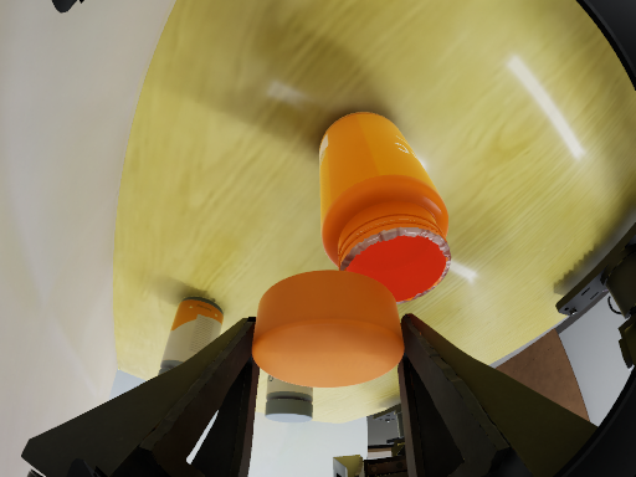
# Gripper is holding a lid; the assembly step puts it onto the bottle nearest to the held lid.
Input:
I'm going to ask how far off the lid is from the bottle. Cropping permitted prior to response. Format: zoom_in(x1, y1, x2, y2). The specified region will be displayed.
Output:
zoom_in(130, 70, 500, 440)
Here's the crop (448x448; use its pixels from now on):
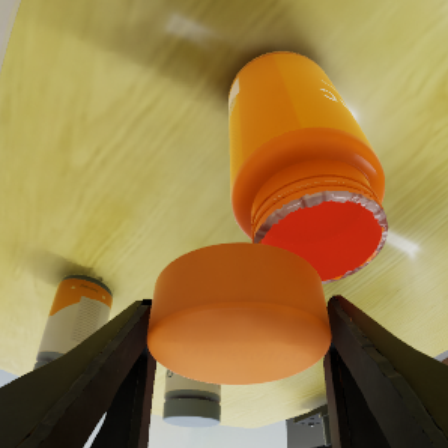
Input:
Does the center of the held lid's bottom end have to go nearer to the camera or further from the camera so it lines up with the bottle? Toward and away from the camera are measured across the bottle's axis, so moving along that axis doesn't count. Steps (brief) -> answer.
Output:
Leading end at (238,299), bottle at (323,246)
Gap along the axis ≈ 7.3 mm
Pushed straight on, it lands at (238,279)
Its miss has a component of 21.3 px further from the camera
Scale that way ≈ 2.02 px/mm
Offset = 21.3 / 2.02 = 10.5 mm
So: Nearer
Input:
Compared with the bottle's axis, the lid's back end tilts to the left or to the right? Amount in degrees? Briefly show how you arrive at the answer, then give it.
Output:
Leading end at (238,299)
10 mm back along its center line: (239,328)
If it were straight, that would be at (239,329)
The difference has a component of 0.2 px to the left
At about 3.53 px/mm, that's 0.2 / 3.53 = 0.1 mm
Its back end leans asin(0.1 / 10) = 1° that way, so its leading end points to the right
So: Left, 1 deg
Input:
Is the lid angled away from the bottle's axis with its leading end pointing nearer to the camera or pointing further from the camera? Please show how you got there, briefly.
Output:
Leading end at (238,299)
10 mm back along its center line: (239,328)
If it were straight, that would be at (239,329)
The difference has a component of 0.8 px nearer to the camera
At about 1.65 px/mm, that's 0.8 / 1.65 = 0.5 mm
Its back end leans asin(0.5 / 10) = 3° that way, so its leading end points further from the camera
So: Further
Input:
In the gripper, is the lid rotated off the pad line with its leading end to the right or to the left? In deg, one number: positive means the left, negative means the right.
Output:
1
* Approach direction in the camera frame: [-0.01, -0.67, 0.74]
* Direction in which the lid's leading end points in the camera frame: [0.01, -0.64, 0.77]
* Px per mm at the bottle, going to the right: 3.4
